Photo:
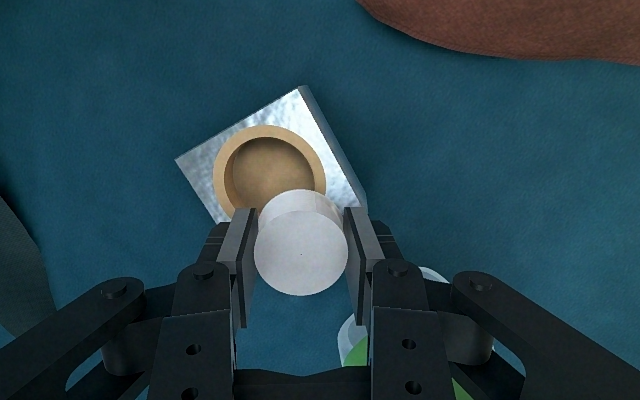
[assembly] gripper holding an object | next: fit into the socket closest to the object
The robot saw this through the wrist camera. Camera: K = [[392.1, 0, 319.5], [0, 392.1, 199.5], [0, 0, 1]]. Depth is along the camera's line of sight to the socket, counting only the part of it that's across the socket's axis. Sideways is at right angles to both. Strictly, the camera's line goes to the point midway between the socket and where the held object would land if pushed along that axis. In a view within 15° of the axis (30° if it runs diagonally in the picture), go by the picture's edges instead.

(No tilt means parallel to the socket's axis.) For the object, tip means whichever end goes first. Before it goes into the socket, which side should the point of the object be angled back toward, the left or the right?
It should be angled back toward the right.
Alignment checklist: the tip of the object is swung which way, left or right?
left
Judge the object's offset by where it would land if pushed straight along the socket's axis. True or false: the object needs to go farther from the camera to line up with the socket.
False
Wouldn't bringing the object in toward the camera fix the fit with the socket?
Yes
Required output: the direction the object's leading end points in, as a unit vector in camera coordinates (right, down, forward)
[-0.04, -0.31, 0.95]
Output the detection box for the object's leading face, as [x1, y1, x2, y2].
[257, 189, 345, 272]
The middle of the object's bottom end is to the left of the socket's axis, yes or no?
no
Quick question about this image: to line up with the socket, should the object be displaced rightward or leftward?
It should be displaced leftward.
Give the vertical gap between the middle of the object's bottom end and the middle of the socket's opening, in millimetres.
2.9
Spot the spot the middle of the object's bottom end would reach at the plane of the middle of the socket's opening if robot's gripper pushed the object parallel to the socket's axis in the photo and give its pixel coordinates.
x=302, y=229
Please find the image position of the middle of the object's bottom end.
x=301, y=232
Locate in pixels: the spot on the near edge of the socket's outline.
x=288, y=142
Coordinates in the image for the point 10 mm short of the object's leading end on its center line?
x=301, y=243
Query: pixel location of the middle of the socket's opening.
x=269, y=183
